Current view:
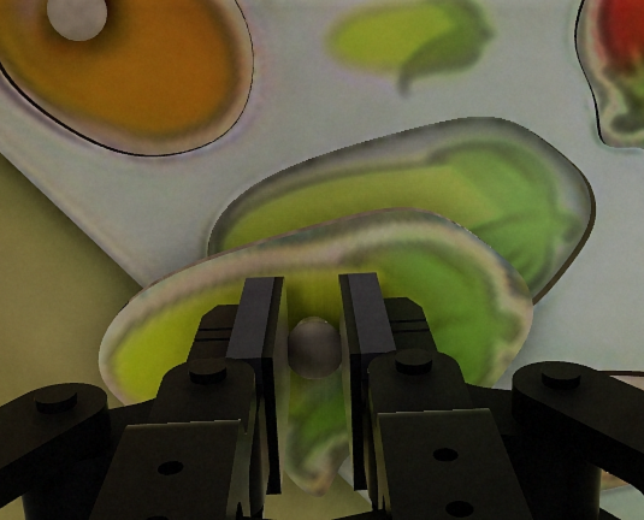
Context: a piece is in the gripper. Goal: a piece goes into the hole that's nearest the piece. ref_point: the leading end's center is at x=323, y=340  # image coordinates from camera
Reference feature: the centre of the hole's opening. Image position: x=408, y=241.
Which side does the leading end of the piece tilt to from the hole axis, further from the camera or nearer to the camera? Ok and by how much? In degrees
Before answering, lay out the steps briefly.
If it were straight, the piece would be seen about 19° from end-on
It's seen about 18° from end-on
Its back end leans 19 - 18 = 1° nearer to the camera, so its leading end points further from the camera
Final answer: Further, 1°

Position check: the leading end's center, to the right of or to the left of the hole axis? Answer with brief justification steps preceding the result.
Leading end at x=323, y=340, hole at x=408, y=241
Gap along the axis ≈ 19.8 mm
Pushed straight in, it lands at x=321, y=310
Its miss has a component of 103.3 px to the left
Scale that way ≈ 4.66 px/mm
Offset = 103.3 / 4.66 = 22.2 mm
Final answer: Left

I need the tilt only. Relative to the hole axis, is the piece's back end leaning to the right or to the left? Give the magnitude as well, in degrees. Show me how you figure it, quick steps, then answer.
Leading end at x=323, y=340
10 mm back along its center line: x=326, y=357
If it were straight, that would be at x=325, y=358
The difference has a component of 0.7 px to the right
At about 5.45 px/mm, that's 0.7 / 5.45 = 0.1 mm
Its back end leans asin(0.1 / 10) = 1° that way, so its leading end points to the left
Final answer: Right, 1°

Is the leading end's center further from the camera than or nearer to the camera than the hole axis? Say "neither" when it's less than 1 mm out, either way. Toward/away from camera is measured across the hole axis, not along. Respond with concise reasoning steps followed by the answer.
Leading end at x=323, y=340, hole at x=408, y=241
Gap along the axis ≈ 19.8 mm
Pushed straight in, it lands at x=321, y=310
Its miss has a component of 41.0 px further from the camera
Scale that way ≈ 4.48 px/mm
Offset = 41.0 / 4.48 = 9.2 mm
Final answer: Further
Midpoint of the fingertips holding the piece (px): x=314, y=341
